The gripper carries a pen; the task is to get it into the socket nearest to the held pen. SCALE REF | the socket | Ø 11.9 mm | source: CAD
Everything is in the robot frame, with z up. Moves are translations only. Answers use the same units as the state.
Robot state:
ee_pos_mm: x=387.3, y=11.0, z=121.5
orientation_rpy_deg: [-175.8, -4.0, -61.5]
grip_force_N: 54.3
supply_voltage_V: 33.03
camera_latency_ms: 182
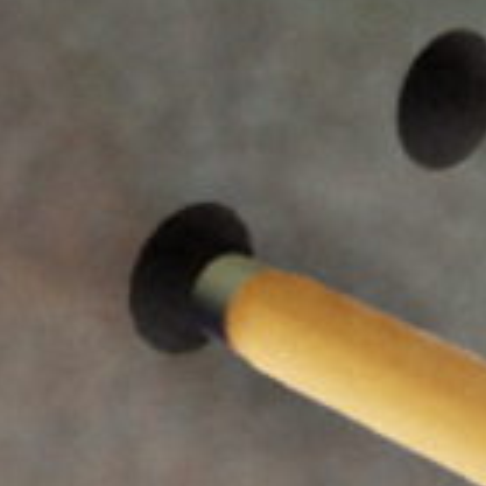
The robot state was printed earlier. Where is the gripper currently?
x=387.3, y=11.0, z=121.5
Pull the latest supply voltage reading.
33.03 V
